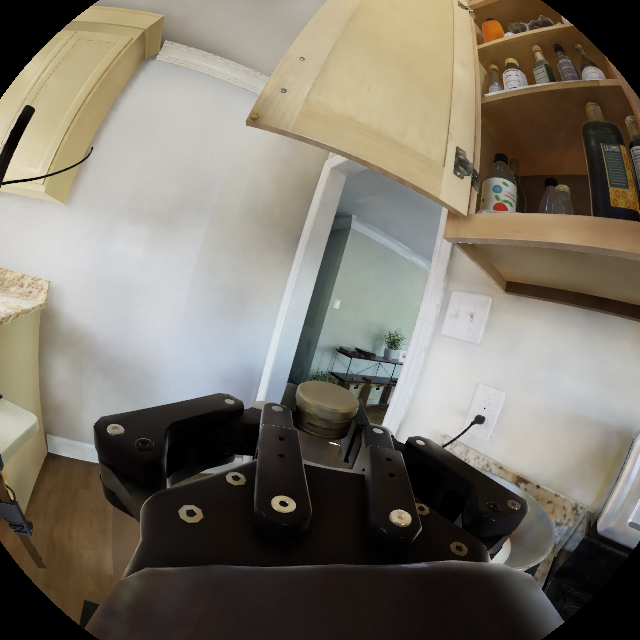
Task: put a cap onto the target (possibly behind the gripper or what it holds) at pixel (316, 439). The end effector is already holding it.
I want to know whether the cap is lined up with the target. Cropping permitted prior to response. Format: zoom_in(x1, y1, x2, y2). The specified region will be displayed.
zoom_in(270, 370, 380, 480)
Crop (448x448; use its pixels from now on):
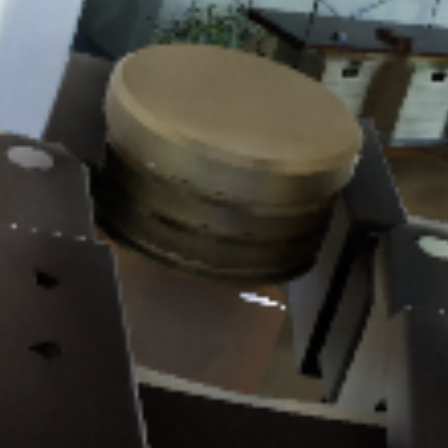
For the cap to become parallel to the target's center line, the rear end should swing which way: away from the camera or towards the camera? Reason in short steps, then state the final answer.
If it were straight, the cap would be seen about 66° from end-on
It's seen about 60° from end-on
Its rear end leans 66 - 60 = 6° towards the camera, so its lower end points away from the camera
Final answer: away
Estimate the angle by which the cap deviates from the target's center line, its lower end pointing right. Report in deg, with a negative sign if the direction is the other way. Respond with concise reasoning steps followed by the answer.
Lower end at [204, 214]
10 mm back along its center line: [225, 146]
If it were straight, that would be at [227, 143]
The difference has a component of 0.5 px left
At about 8.28 px/mm, that's 0.5 / 8.28 = 0.1 mm
Its rear end leans asin(0.1 / 10) = 1° that way, so its lower end points right
Final answer: 1
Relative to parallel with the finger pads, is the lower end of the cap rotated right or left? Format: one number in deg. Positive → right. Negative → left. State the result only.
0
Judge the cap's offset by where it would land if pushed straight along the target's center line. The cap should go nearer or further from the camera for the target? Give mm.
Nearer, 3.7 mm.
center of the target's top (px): [188, 283]
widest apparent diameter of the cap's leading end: 250 px
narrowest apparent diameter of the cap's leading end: 124 px
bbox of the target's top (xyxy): [90, 232, 285, 339]
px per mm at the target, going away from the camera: 3.7
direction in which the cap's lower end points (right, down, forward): [-0.25, 0.95, 0.16]
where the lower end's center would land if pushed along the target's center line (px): [186, 268]
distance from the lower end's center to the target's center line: 3.8 mm
